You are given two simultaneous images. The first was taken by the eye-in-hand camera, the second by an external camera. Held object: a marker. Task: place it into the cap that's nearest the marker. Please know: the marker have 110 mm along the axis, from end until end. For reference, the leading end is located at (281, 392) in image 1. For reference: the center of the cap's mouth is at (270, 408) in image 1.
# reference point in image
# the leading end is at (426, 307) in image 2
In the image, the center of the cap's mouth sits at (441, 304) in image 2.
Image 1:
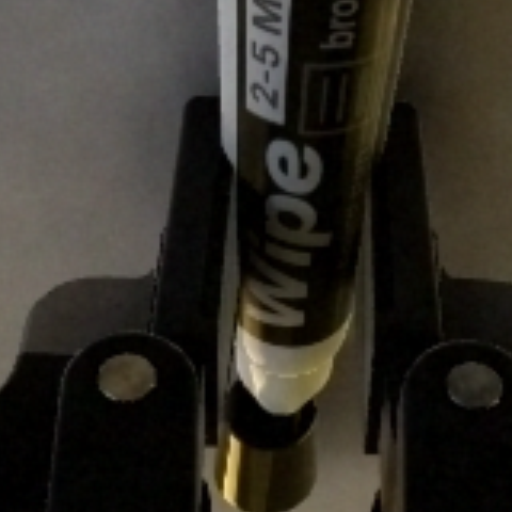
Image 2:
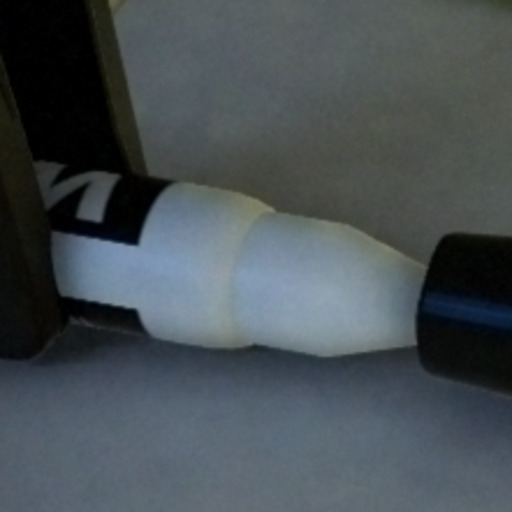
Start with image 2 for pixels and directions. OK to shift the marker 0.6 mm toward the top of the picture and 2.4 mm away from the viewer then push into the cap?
Not yet. That move goes the wrong way. Move the marker 0.6 mm toward the top of the picture and 2.4 mm toward the viewer. Then slide it straight in.
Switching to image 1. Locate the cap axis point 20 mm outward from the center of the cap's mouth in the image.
(275, 342)
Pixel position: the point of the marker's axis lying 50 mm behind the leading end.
(299, 189)
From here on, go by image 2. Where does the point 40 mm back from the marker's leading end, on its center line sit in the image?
(74, 242)
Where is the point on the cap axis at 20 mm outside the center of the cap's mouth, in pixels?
(260, 273)
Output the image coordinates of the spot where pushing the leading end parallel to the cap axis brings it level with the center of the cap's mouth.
(446, 311)
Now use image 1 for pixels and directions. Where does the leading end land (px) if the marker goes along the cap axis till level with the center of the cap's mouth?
(280, 398)
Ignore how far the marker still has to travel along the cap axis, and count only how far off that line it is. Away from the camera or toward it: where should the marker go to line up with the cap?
Toward it
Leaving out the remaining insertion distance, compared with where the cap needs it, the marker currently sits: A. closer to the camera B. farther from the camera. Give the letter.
B
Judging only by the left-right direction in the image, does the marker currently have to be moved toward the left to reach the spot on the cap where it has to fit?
Yes
